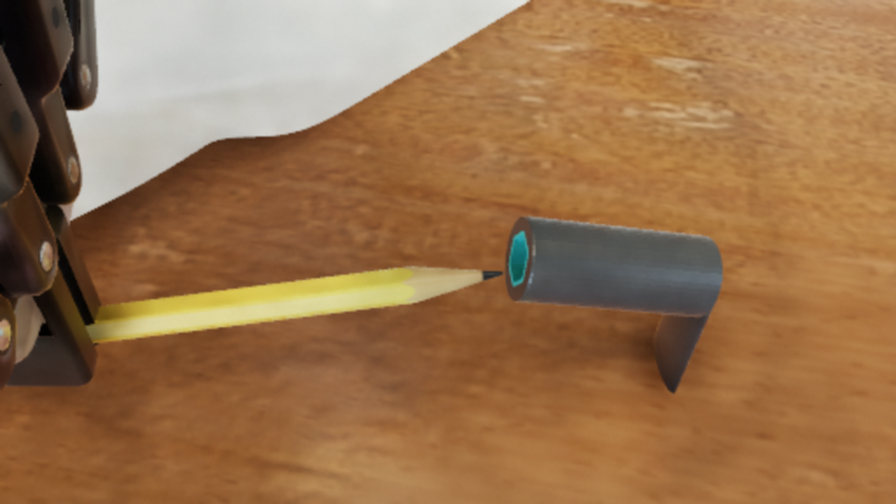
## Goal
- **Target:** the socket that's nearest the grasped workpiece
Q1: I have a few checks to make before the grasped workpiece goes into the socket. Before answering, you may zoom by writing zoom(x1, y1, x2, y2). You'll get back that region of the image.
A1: zoom(360, 160, 570, 370)
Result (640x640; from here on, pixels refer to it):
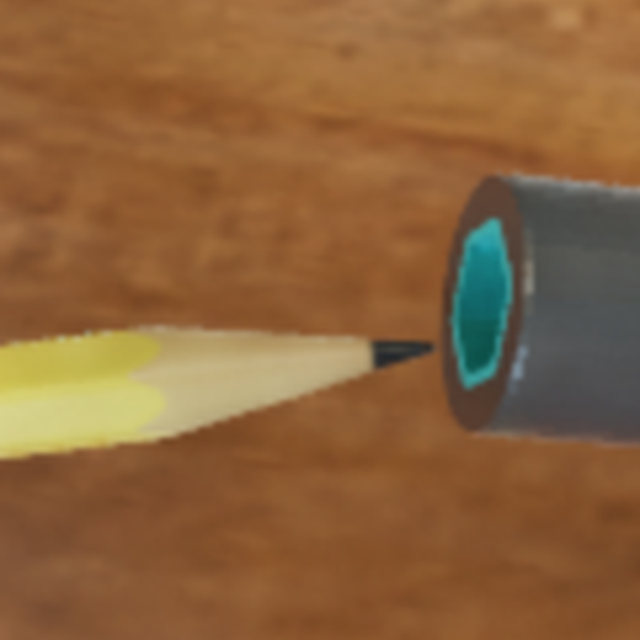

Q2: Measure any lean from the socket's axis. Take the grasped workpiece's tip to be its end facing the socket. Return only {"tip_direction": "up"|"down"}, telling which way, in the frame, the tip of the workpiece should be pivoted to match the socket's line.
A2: {"tip_direction": "down"}

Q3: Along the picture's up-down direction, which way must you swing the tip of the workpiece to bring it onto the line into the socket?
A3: Downward

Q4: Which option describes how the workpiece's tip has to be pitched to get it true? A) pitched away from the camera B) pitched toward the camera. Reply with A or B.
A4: A

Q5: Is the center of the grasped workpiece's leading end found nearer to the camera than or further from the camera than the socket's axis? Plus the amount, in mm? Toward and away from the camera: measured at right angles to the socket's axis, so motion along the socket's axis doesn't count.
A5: Nearer, 0.4 mm
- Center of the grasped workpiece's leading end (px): [437, 346]
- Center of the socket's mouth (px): [480, 303]
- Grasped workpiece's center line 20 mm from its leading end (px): [136, 384]
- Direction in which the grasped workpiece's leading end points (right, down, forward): [0.99, -0.13, -0.04]
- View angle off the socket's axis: 72°
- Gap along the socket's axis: 2.9 mm
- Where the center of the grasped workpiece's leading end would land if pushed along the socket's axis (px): [478, 350]
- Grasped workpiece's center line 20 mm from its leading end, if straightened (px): [139, 319]
